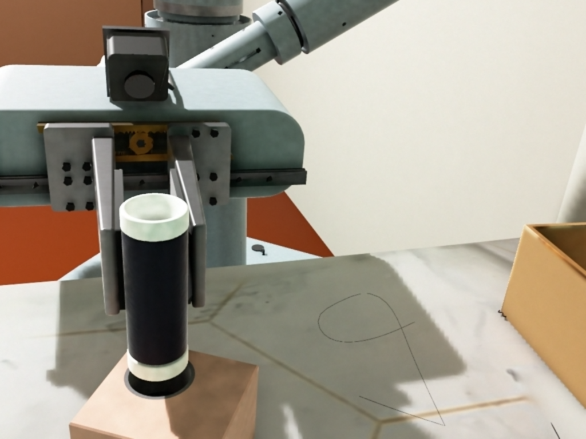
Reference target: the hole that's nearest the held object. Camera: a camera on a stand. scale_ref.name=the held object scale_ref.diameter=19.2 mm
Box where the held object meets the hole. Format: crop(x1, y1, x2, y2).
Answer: crop(20, 99, 360, 439)
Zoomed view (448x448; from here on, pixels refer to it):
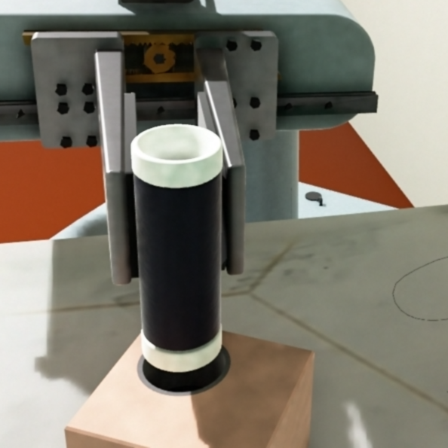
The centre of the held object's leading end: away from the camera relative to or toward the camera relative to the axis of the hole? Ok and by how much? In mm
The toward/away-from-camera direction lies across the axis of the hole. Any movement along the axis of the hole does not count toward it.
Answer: 2 mm toward
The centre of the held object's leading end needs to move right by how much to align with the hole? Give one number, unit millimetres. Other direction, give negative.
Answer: 0
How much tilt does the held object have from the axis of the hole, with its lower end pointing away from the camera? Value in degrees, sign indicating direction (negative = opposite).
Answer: 1
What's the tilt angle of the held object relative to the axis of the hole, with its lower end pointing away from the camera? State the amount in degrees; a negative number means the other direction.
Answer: 1
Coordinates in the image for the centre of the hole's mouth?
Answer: (184, 363)
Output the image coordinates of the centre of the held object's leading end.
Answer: (182, 346)
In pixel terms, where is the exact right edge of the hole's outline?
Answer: (225, 360)
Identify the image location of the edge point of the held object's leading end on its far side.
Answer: (181, 321)
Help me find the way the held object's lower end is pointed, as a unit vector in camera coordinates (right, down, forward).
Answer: [-0.08, 0.88, 0.46]
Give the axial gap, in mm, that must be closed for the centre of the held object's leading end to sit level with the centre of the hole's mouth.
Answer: 7 mm
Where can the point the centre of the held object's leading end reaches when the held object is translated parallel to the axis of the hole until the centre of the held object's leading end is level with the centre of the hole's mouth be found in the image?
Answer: (183, 369)
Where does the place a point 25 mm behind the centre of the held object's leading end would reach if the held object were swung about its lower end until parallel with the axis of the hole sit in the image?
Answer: (179, 262)
